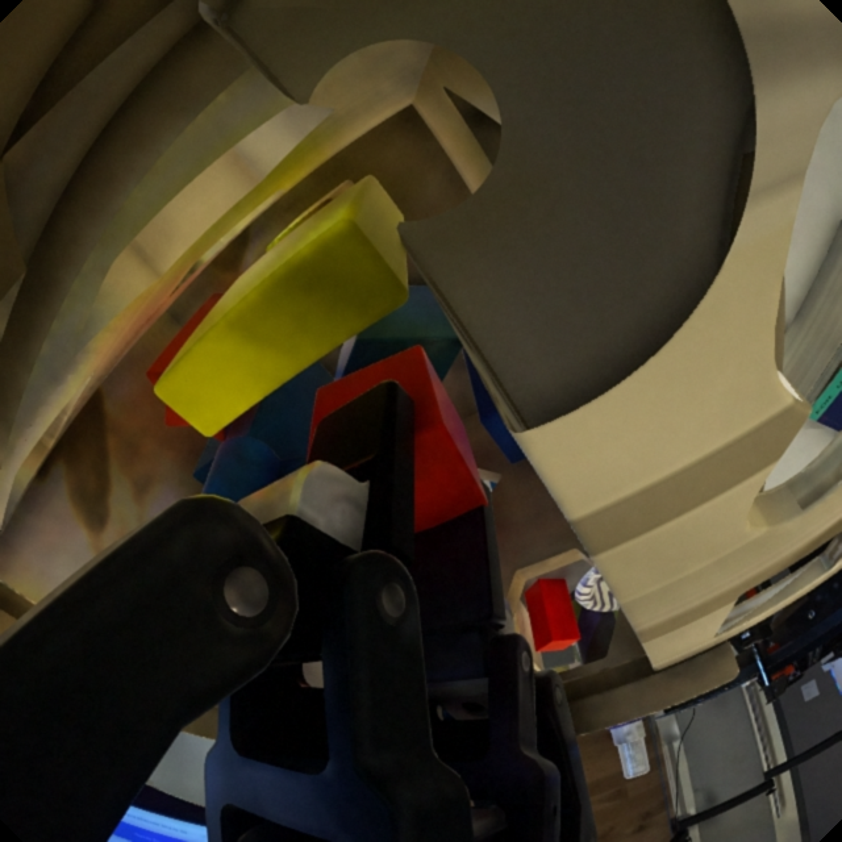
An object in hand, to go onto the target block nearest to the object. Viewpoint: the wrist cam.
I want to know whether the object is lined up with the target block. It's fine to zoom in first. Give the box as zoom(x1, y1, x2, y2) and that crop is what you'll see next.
zoom(290, 280, 540, 530)
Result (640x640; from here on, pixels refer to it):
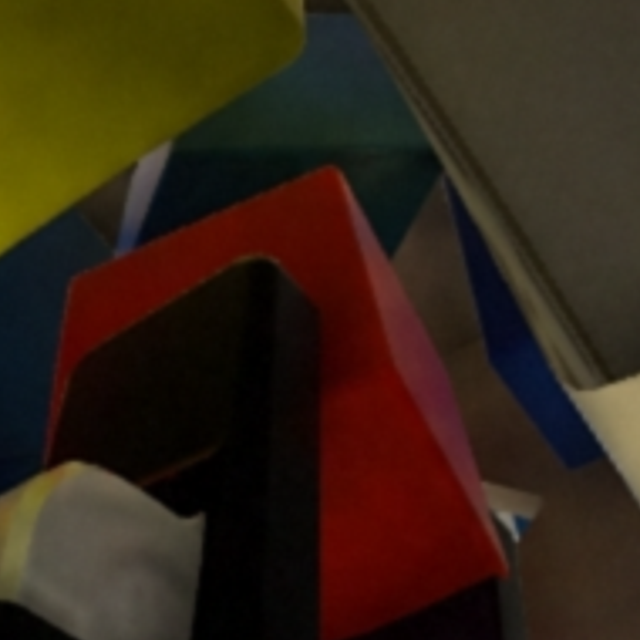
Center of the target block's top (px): (263, 255)
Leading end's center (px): (262, 324)
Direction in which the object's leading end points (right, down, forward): [-0.04, -0.66, 0.75]
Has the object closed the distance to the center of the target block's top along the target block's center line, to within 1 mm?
No
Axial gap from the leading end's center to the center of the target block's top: 0.0129 m
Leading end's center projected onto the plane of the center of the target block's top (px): (263, 253)
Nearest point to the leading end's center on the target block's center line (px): (263, 327)
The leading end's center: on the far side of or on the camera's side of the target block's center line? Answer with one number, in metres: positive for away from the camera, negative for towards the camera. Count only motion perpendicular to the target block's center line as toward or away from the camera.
-0.0003
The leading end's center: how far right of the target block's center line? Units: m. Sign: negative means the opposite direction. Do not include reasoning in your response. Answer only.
0.0000
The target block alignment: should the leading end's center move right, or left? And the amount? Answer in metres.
0.0000 m
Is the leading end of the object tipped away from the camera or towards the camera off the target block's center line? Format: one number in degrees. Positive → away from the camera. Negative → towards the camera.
-0.4
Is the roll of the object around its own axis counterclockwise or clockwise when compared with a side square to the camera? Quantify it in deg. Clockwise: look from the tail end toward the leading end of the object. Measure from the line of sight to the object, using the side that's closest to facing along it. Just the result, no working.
Counterclockwise, 28.5 degrees
